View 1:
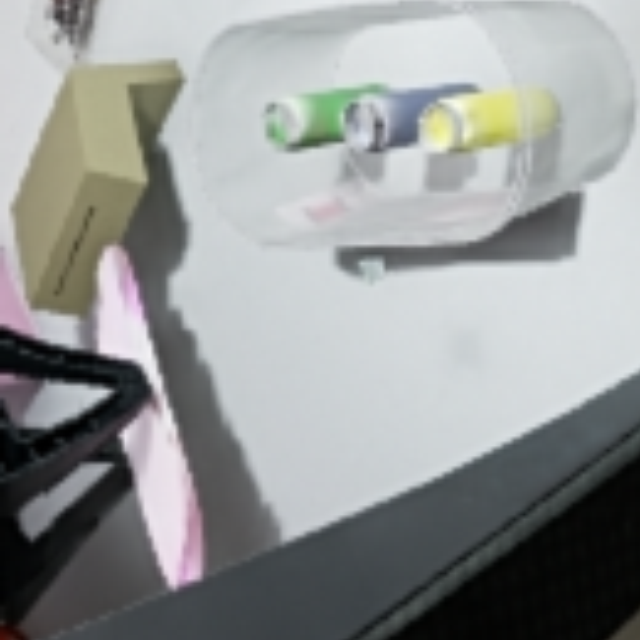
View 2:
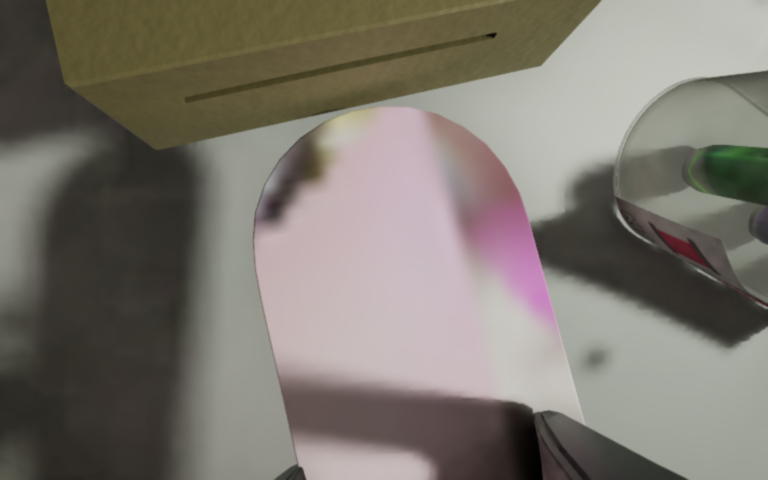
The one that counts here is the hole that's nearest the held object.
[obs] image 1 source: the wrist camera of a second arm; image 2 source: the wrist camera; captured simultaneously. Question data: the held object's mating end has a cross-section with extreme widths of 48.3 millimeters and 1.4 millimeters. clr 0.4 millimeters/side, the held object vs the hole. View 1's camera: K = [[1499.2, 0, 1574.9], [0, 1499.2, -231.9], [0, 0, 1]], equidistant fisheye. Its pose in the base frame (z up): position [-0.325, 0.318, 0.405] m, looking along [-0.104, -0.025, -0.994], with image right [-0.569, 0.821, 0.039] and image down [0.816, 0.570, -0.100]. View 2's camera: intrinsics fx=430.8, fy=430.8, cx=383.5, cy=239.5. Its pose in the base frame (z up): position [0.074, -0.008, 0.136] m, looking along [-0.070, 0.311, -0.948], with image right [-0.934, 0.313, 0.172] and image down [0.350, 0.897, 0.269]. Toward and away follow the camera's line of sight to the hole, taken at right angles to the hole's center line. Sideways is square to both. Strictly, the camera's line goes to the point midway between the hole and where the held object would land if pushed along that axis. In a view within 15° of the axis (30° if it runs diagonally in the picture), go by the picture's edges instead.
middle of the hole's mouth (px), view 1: [74, 251]
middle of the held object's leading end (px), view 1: [102, 260]
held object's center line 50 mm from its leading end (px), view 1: [131, 377]
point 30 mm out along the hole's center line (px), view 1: [89, 320]
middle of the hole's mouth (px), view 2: [345, 66]
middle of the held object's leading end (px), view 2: [357, 110]
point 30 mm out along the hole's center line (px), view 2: [397, 257]
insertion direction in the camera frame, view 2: [-0.26, -0.96, 0.07]
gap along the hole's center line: 2.8 mm
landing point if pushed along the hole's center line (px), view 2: [353, 95]
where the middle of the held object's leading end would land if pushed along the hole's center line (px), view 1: [100, 254]

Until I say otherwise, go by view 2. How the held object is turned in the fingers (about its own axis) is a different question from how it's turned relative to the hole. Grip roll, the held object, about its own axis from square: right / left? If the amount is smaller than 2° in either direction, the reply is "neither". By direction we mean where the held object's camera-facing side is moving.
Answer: right

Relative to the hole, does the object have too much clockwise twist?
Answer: No.

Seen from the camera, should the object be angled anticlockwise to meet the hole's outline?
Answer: No

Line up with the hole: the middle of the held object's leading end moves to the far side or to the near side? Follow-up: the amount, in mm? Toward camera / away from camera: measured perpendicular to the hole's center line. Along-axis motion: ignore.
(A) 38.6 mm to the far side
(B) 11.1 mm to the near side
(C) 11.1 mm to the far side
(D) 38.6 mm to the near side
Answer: B

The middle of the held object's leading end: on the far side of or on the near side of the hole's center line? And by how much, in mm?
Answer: far side, 11.1 mm
